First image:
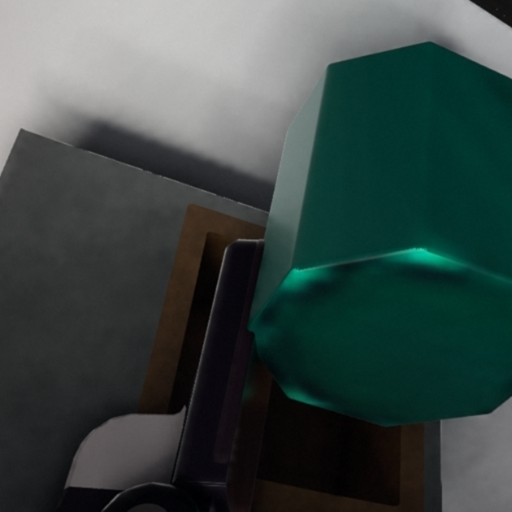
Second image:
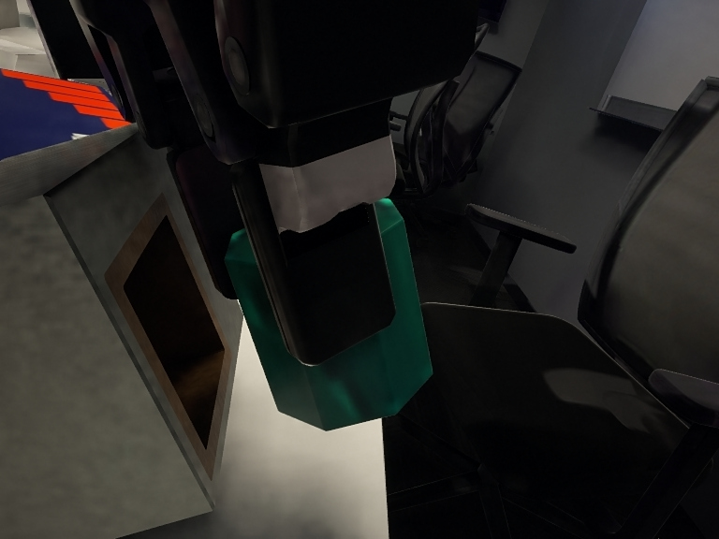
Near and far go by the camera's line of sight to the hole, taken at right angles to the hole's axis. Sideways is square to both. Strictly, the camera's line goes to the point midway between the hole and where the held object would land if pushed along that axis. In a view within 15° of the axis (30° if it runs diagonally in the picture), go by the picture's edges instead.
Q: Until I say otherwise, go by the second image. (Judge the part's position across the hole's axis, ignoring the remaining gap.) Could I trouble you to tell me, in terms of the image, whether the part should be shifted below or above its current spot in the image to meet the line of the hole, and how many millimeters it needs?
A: Above, 4 mm
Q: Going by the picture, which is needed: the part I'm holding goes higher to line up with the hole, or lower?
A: higher
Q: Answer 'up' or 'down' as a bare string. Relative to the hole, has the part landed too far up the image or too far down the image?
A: down
